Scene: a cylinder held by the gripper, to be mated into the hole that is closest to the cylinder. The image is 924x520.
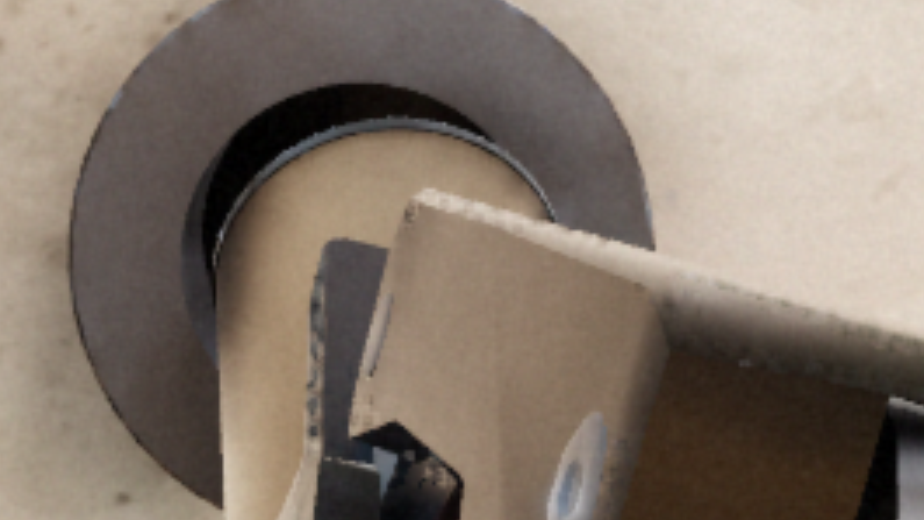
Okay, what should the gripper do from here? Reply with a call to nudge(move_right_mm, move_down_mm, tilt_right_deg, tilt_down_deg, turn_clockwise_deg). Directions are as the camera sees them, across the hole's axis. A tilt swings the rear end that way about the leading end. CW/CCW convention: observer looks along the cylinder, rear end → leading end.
nudge(-3.0, -0.3, -7, -21, 0)
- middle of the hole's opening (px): (358, 261)
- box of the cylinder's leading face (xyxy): [212, 117, 562, 422]
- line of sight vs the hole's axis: 8.0 deg
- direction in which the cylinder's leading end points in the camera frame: [-0.04, -0.52, 0.85]
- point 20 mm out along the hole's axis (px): (350, 291)
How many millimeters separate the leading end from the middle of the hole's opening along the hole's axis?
Unclear from nearly end-on: roughly 0 to 19 mm. A side view would help.
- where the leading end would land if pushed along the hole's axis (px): (389, 265)
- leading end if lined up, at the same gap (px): (355, 271)
